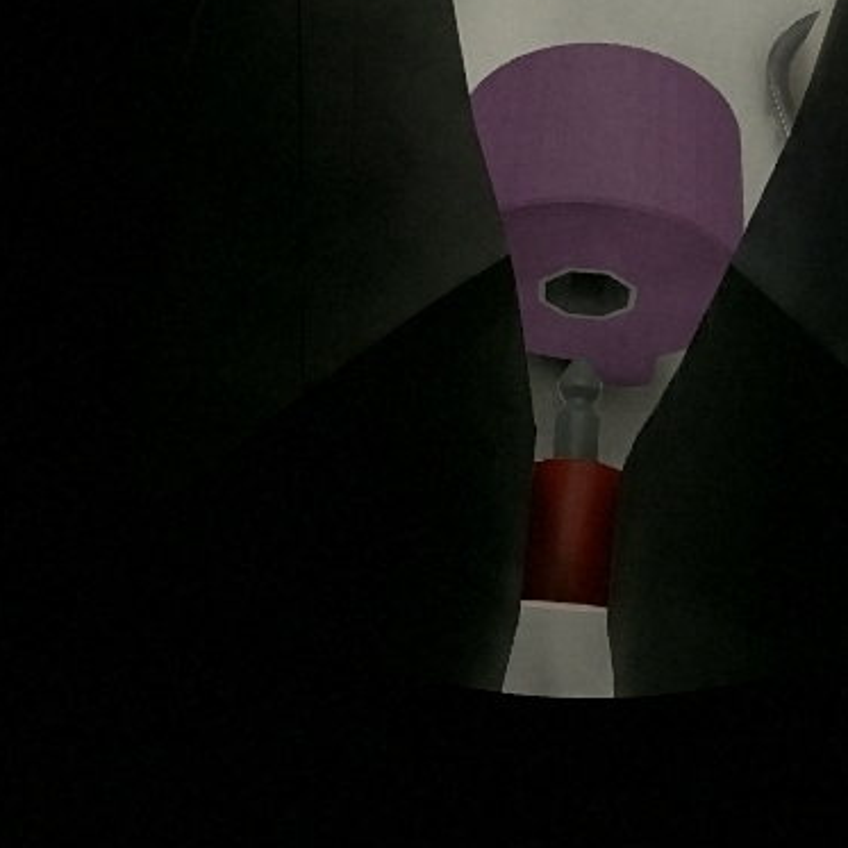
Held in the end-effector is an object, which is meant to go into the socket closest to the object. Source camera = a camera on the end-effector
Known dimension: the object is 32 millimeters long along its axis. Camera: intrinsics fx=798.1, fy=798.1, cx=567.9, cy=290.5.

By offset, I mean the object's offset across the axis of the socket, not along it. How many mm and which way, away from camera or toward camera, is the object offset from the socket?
4 mm toward the camera.

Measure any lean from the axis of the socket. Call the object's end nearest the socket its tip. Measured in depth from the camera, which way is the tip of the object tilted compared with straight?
Toward the camera

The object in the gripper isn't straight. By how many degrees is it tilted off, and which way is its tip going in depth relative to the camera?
5.1°, tip toward the camera
